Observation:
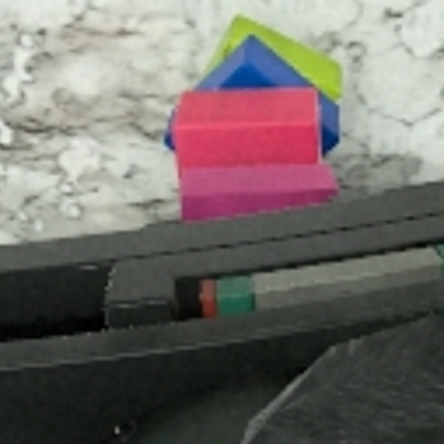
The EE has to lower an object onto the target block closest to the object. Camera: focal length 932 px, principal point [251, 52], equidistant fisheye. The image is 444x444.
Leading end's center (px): [257, 233]
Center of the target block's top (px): [248, 182]
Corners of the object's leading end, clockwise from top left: [181, 167], [329, 162], [328, 294], [188, 299]
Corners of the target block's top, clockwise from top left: [169, 125], [317, 122], [322, 235], [185, 237]
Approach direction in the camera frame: [0.08, -0.46, 0.88]
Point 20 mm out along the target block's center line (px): [240, 241]
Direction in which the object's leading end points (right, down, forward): [-0.05, -0.23, 0.97]
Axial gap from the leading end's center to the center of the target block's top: 12.1 mm
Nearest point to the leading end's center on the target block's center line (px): [243, 216]
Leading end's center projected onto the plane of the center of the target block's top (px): [261, 198]

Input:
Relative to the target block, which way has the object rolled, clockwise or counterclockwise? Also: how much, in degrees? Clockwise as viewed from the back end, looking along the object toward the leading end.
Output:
Clockwise, 3°

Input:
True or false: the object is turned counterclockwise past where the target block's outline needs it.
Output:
False

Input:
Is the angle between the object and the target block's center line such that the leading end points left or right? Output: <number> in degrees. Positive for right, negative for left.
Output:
-5

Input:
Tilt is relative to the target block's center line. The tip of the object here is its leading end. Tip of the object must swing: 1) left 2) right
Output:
2

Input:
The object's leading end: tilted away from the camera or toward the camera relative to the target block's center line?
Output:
Away

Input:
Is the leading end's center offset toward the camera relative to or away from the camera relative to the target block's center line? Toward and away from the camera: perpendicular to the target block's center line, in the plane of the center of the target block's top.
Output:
Away

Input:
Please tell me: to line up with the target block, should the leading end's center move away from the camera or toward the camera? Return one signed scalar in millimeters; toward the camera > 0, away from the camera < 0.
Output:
3.8
